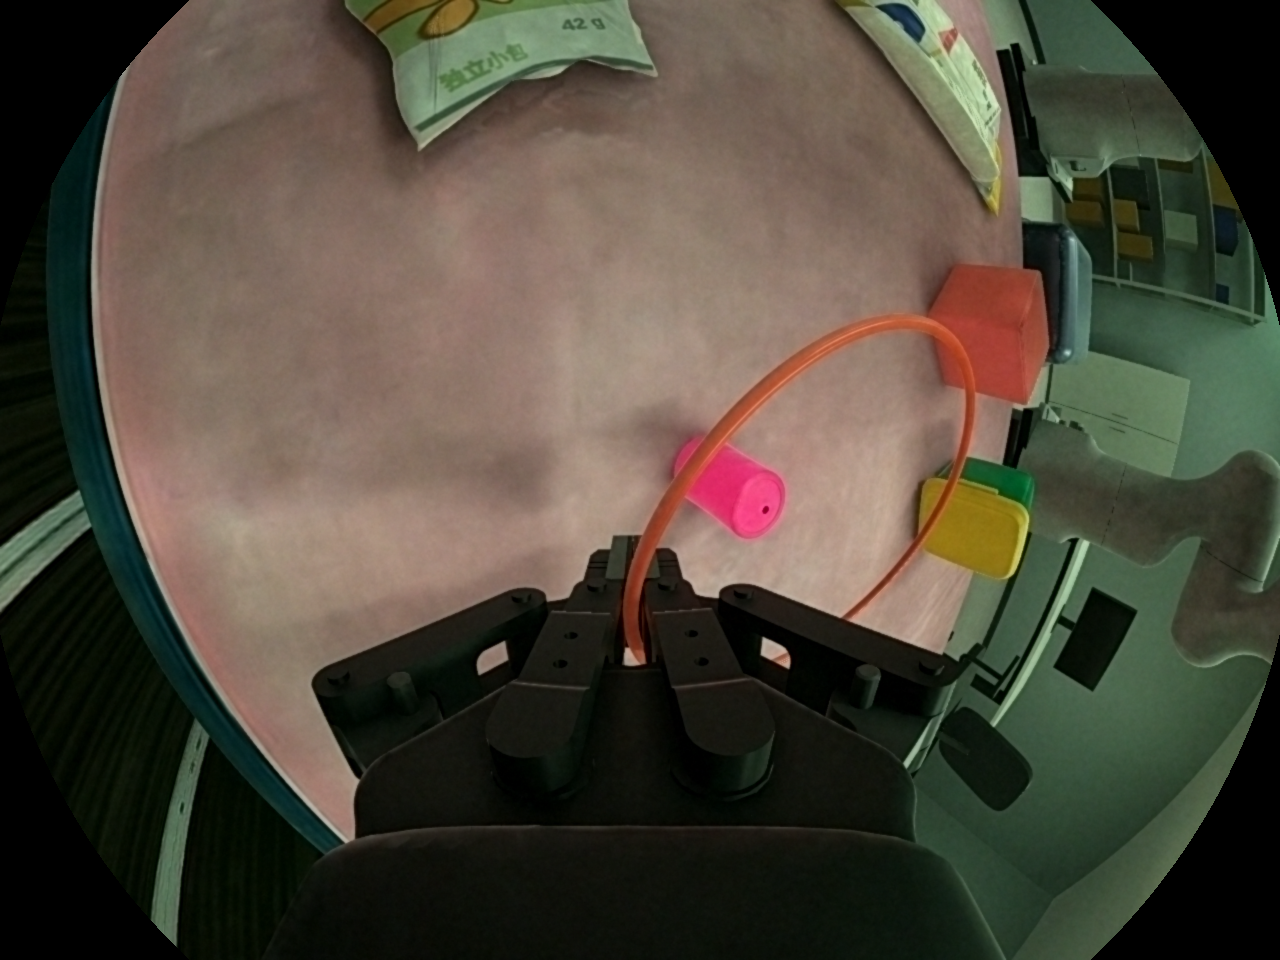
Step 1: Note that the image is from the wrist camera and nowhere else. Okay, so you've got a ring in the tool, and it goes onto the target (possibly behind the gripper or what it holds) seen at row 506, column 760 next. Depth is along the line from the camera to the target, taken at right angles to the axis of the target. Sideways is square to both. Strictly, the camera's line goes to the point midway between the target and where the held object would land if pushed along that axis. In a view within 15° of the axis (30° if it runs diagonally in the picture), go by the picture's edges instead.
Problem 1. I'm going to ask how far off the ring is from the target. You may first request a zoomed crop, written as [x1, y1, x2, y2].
[580, 210, 1170, 800]
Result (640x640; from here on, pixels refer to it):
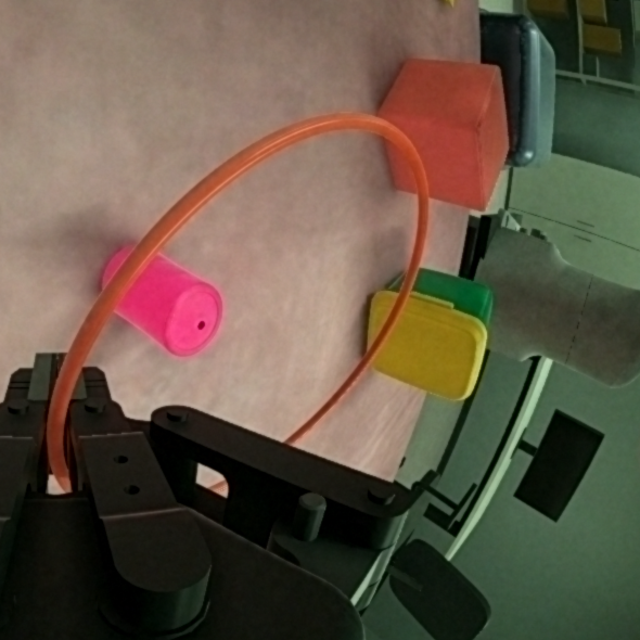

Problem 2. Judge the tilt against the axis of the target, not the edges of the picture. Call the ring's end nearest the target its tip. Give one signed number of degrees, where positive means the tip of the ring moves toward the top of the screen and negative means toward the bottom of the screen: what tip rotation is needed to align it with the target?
-13.8

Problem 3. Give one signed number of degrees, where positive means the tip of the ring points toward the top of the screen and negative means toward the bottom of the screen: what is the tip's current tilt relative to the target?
13.8
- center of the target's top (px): (195, 321)
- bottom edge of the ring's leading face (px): (124, 509)
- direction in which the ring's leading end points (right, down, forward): [-0.39, -0.55, 0.74]
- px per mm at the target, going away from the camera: 1.9
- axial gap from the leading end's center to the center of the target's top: 35.9 mm
